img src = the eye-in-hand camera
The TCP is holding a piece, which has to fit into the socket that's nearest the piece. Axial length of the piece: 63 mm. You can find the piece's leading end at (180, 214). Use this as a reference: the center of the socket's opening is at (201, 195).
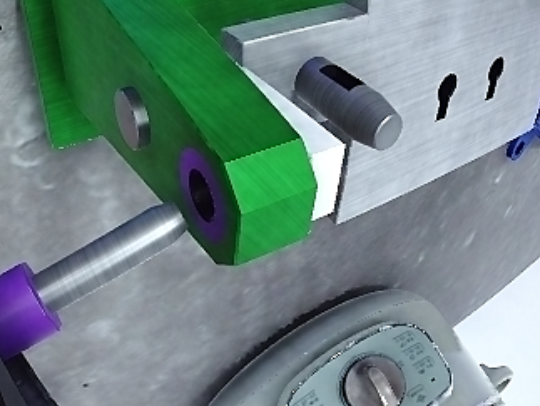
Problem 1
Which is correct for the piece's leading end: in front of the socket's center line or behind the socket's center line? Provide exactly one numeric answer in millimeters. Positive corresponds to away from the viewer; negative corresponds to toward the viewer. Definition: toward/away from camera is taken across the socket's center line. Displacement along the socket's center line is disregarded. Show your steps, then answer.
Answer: Leading end at (180, 214), socket at (201, 195)
Gap along the axis ≈ 4.1 mm
Pushed straight in, it lands at (200, 207)
Its miss has a component of 4.9 px away from the viewer
Scale that way ≈ 1.81 px/mm
Offset = 4.9 / 1.81 = 2.7 mm
Answer: +2.7
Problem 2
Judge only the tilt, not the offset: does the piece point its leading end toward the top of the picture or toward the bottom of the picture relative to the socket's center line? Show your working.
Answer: Leading end at (180, 214)
30 mm back along its center line: (37, 297)
If it were straight, that would be at (21, 266)
The difference has a component of 35.3 px toward the bottom of the picture
At about 5.59 px/mm, that's 35.3 / 5.59 = 6.3 mm
Its back end leans asin(6.3 / 30) = 12° that way, so its leading end points toward the top of the picture
Answer: up
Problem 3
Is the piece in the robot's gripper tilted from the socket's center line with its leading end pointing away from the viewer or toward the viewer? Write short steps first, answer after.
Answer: If it were straight, the piece would be seen about 73° from end-on
It's seen about 82° from end-on
Its back end leans 82 - 73 = 9° away from the viewer, so its leading end points toward the viewer
Answer: toward
